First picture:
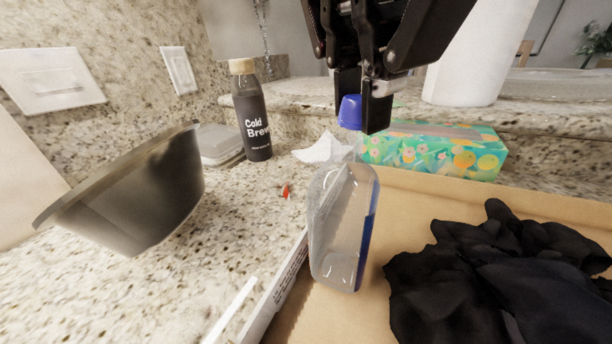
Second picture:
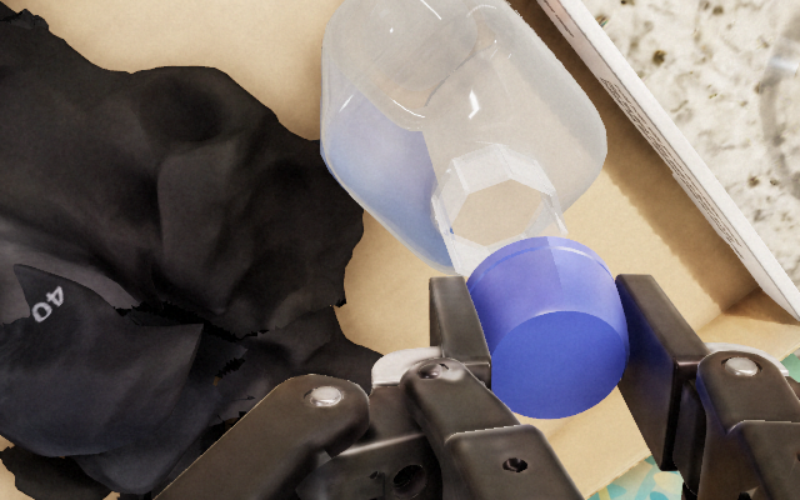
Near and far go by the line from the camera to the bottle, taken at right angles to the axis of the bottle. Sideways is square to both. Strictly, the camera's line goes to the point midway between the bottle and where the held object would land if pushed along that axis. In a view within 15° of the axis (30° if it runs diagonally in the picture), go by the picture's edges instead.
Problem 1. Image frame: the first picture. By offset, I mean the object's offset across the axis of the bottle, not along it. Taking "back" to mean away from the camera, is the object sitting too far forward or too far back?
too far back

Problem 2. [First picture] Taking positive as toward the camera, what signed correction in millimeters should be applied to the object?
+12.7 mm

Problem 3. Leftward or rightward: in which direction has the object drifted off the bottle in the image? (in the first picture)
Rightward

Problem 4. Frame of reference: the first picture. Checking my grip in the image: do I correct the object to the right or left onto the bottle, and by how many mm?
Left, 7.2 mm

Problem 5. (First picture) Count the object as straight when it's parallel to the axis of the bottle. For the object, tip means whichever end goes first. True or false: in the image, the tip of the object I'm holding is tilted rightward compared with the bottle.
False
